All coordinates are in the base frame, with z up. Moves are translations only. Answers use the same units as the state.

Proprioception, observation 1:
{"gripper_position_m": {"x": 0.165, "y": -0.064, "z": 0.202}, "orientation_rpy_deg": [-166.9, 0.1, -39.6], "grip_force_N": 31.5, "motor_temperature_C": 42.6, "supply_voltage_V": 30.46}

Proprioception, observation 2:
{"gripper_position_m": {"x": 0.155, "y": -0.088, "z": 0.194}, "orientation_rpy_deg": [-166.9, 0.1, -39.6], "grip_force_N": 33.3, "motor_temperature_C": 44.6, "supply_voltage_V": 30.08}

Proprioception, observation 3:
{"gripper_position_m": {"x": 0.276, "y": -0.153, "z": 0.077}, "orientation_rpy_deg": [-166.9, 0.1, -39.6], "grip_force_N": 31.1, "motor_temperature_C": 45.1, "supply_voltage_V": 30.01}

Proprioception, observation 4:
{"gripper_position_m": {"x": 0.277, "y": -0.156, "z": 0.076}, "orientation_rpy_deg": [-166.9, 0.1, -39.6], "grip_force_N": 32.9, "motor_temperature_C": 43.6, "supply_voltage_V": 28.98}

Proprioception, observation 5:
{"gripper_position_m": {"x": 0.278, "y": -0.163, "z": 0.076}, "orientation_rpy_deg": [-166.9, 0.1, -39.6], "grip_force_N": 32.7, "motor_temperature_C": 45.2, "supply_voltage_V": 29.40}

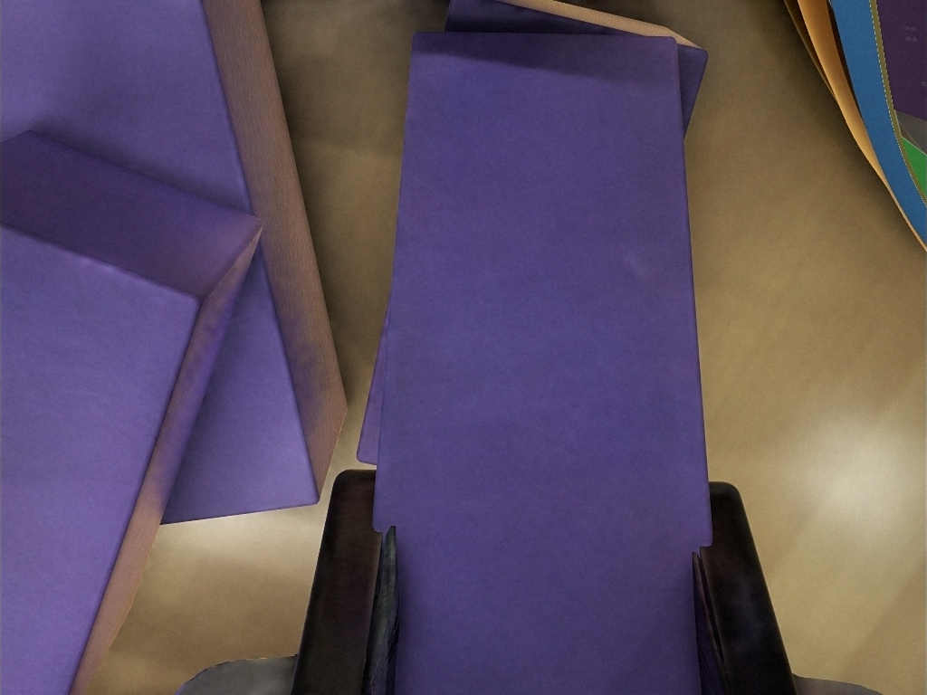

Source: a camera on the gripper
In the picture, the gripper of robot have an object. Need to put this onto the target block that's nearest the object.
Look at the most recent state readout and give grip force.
32.7 N

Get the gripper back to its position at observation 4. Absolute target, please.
{"x": 0.277, "y": -0.156, "z": 0.076}
